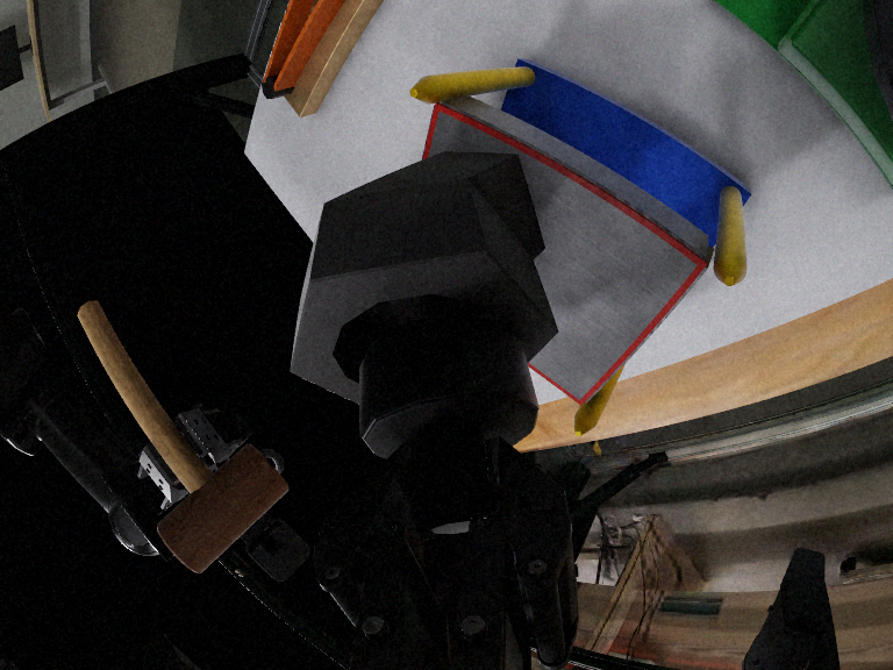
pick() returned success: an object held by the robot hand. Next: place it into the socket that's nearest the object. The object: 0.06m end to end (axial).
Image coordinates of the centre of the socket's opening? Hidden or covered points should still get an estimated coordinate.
[420, 354]
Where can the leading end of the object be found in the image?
[441, 362]
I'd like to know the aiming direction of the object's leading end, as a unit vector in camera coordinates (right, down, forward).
[-0.12, -0.79, 0.60]
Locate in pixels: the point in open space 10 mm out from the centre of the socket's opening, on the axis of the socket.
[422, 378]
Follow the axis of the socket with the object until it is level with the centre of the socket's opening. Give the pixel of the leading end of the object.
[441, 357]
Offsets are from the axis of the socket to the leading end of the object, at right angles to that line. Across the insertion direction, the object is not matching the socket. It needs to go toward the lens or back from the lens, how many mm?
Toward the lens, 3.7 mm.
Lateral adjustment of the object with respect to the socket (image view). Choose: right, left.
Left
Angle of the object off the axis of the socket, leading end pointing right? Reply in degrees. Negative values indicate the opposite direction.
-1
